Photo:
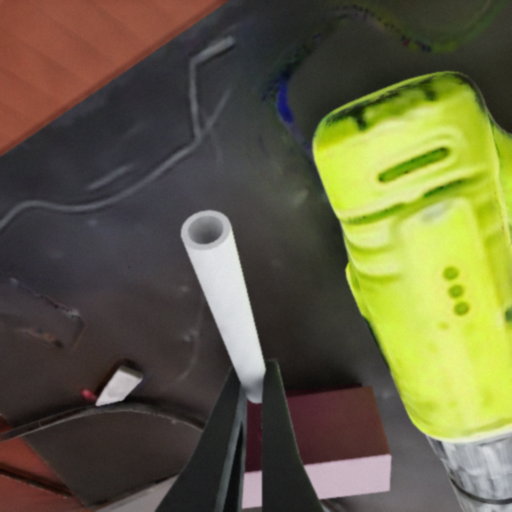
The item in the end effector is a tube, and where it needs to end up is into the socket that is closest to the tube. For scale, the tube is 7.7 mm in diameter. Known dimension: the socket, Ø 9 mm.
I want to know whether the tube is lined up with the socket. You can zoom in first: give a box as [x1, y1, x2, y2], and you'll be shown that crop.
[170, 310, 340, 480]
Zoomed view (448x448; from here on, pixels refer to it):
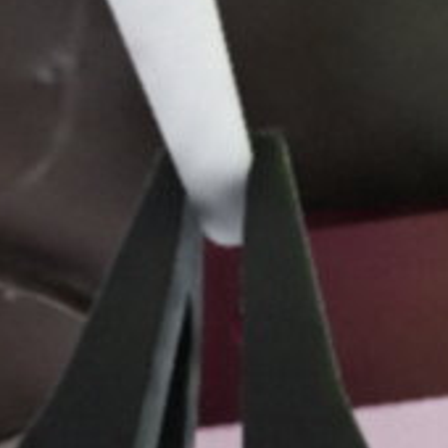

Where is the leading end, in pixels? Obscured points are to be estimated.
[230, 211]

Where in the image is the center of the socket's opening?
[265, 320]

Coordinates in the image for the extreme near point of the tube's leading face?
[241, 244]

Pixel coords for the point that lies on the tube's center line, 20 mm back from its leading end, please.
[210, 150]

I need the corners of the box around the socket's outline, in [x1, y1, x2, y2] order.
[231, 287, 300, 355]

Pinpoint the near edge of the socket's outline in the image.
[276, 353]

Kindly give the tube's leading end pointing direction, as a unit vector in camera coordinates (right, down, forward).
[0.10, 0.57, 0.82]

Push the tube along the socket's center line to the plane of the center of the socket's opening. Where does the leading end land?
[266, 317]

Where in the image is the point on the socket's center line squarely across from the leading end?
[229, 215]

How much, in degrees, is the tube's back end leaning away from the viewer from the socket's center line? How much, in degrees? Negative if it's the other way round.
-14

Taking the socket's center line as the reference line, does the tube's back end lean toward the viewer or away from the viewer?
toward

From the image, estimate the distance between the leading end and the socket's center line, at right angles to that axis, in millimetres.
0.5
